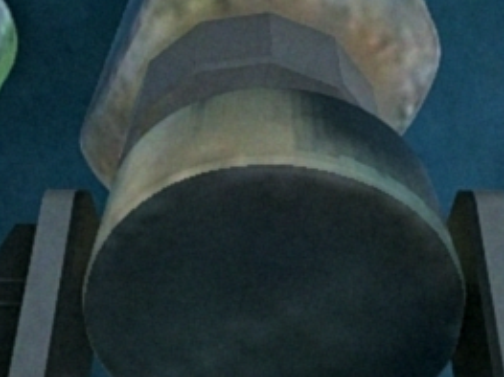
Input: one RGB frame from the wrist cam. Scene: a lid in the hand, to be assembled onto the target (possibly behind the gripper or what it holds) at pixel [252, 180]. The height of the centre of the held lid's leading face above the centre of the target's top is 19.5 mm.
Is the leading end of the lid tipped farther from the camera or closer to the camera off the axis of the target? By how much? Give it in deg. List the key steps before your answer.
Leading end at [269, 236]
20 mm back along its center line: [271, 308]
If it were straight, that would be at [271, 310]
The difference has a component of 1.7 px closer to the camera
At about 4.49 px/mm, that's 1.7 / 4.49 = 0.4 mm
Its back end leans asin(0.4 / 20) = 1° that way, so its leading end points farther from the camera
Final answer: 1° farther

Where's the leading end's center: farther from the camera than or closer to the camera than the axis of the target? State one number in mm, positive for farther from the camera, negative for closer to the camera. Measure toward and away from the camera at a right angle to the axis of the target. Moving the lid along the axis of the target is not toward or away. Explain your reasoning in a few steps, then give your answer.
Leading end at [269, 236], target at [252, 180]
Gap along the axis ≈ 19.5 mm
Pushed straight on, it lands at [268, 178]
Its miss has a component of 1.6 px closer to the camera
Scale that way ≈ 4.11 px/mm
Offset = 1.6 / 4.11 = 0.4 mm
Final answer: -0.4
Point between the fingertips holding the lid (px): [271, 226]
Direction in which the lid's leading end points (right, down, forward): [0.04, -0.59, 0.80]
